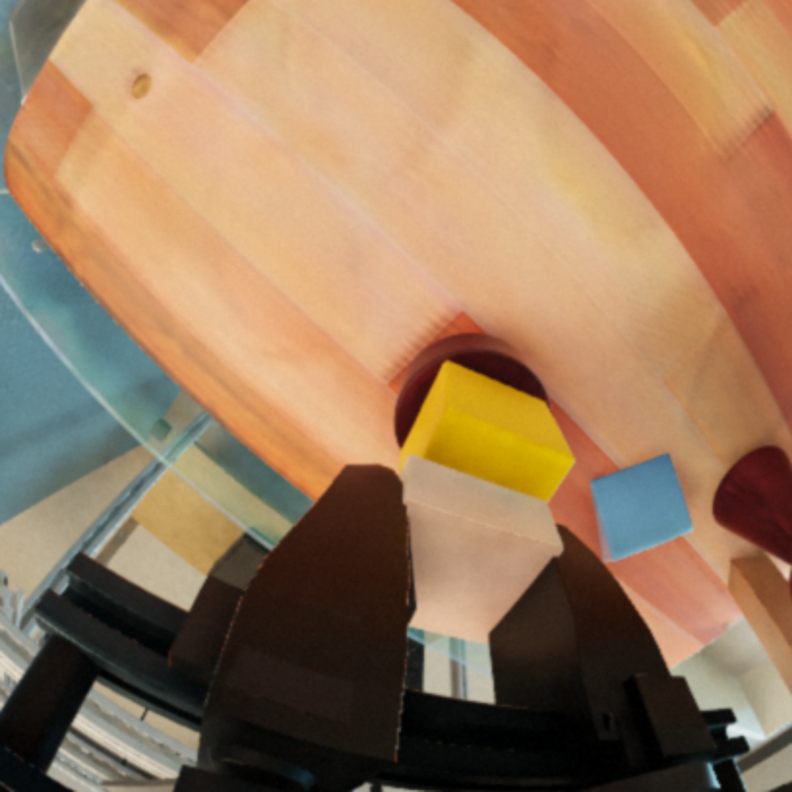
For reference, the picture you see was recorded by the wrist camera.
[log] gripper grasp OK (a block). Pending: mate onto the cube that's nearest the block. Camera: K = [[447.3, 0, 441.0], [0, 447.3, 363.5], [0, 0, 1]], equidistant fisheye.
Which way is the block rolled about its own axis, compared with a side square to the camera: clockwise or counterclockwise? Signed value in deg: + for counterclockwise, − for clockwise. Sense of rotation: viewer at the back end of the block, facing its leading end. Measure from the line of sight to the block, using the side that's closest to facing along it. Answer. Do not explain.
-27
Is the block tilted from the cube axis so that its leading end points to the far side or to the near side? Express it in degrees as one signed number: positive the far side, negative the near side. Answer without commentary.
1
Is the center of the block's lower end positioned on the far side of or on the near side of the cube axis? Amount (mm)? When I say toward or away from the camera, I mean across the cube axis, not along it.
Far side, 5 mm
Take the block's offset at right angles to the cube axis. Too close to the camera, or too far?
Too far.
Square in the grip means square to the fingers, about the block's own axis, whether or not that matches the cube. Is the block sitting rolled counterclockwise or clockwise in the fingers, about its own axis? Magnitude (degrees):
Counterclockwise, 1°
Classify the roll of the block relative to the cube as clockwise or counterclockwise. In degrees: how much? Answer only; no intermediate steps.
Counterclockwise, 1°
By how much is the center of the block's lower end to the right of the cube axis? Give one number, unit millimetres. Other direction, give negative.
-7
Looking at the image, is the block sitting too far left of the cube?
Yes
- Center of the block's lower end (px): (449, 533)
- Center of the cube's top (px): (482, 493)
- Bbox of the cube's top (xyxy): [389, 407, 579, 559]
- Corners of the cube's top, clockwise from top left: (446, 407), (579, 459), (510, 559), (389, 520)
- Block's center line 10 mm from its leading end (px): (451, 568)
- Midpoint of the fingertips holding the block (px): (455, 532)
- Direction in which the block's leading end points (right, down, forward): [-0.02, -0.31, 0.95]
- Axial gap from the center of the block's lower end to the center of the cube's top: 5 mm
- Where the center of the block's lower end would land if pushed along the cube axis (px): (448, 517)
